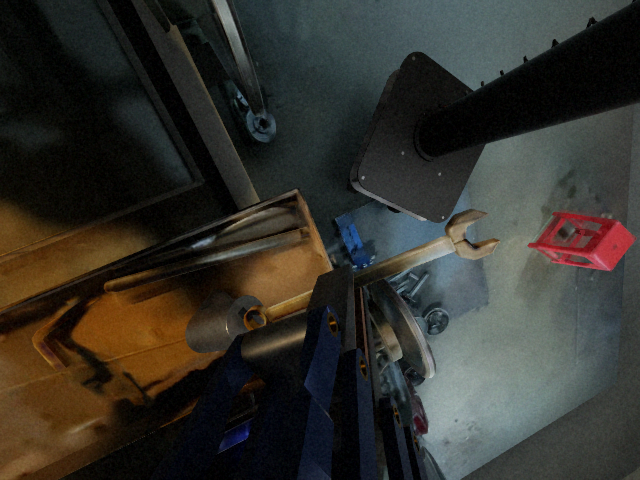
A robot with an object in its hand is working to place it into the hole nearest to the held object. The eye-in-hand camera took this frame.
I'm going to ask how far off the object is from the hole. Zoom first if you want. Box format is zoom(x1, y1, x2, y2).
zoom(190, 250, 320, 380)
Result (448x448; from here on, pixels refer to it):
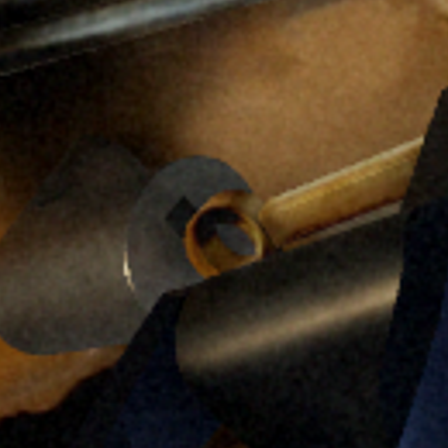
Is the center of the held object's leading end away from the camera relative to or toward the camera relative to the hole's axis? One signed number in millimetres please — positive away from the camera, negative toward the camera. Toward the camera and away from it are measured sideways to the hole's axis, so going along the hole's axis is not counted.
-5.9
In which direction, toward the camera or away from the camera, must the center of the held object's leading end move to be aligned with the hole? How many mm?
5.9 mm away
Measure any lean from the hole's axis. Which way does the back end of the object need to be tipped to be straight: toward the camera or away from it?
The back end needs to be tipped toward the camera.
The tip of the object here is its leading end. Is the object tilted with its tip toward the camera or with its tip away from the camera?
It's tilted 9° with its tip toward the camera.
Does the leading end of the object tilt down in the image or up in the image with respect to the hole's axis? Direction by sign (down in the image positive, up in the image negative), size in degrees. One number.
+6
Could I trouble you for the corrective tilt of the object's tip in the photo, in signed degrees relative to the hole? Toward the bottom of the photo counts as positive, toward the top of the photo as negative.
-6°
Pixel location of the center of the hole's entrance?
(201, 238)
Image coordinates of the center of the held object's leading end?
(200, 254)
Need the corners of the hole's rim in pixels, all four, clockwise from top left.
(183, 194), (236, 256), (219, 282), (164, 218)
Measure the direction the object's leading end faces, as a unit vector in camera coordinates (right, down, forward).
[-0.86, 0.43, 0.28]
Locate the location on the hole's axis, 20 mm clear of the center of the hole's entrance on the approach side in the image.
(265, 222)
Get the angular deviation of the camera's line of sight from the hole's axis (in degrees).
38
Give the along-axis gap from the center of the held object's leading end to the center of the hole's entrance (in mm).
6.5
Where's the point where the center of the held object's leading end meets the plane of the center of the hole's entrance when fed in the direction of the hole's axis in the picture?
(179, 258)
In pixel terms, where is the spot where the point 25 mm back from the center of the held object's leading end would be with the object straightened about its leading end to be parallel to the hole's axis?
(286, 233)
